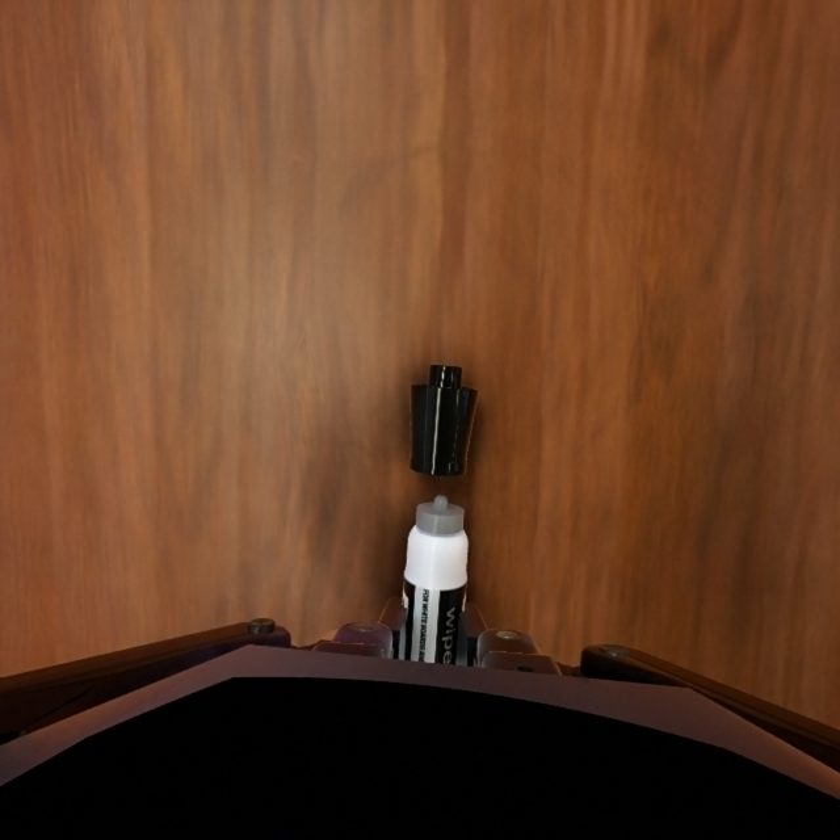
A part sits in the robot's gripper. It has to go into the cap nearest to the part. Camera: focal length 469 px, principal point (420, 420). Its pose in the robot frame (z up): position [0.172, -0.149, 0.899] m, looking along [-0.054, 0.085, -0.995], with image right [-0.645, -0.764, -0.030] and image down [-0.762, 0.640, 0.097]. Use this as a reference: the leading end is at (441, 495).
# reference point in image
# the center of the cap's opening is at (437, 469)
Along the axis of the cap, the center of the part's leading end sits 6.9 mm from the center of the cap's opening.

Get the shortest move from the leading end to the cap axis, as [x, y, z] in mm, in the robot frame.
[1.2, 1.2, -0.4]
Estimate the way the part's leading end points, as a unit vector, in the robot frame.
[0.72, -0.69, 0.00]
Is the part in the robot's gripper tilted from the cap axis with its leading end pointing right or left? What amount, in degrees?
Left, 1°
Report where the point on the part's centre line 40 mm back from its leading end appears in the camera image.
(431, 633)
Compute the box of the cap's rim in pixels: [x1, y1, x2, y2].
[411, 464, 462, 475]
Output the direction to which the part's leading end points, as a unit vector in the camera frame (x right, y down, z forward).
[0.07, -0.99, -0.10]
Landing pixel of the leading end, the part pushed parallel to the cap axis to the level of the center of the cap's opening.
(443, 470)
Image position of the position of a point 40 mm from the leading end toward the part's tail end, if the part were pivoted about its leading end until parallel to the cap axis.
(429, 633)
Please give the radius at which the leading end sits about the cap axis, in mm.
1.8 mm
